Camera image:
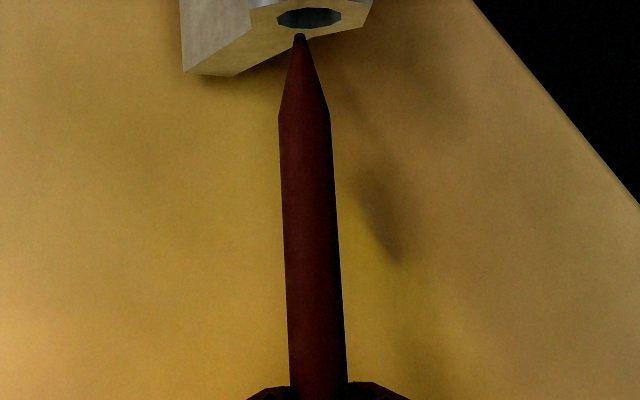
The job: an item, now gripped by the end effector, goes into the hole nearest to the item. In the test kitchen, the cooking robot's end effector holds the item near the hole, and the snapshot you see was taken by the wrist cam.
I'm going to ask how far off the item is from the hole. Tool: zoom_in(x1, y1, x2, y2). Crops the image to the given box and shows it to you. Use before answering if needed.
zoom_in(150, 0, 390, 240)
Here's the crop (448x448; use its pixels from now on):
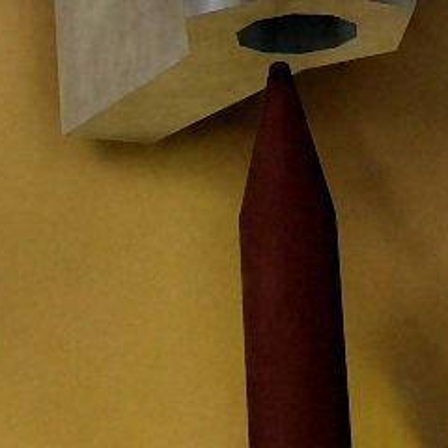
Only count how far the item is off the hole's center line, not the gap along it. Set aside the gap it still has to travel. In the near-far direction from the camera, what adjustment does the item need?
Move it nearer the camera.
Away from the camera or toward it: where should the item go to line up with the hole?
Toward it
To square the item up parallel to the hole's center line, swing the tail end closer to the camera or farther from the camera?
farther
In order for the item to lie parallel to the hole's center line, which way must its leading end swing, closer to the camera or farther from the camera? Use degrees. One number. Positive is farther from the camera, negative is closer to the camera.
-12
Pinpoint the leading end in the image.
(279, 66)
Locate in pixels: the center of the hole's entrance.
(297, 34)
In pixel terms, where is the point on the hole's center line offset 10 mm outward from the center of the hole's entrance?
(303, 135)
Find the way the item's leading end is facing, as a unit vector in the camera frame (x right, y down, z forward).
[-0.06, -0.97, 0.25]
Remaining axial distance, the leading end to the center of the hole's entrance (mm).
2 mm
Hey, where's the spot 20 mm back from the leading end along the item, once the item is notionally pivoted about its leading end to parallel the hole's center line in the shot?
(291, 260)
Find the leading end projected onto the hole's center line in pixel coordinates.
(298, 51)
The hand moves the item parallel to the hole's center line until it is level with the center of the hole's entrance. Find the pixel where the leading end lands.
(278, 50)
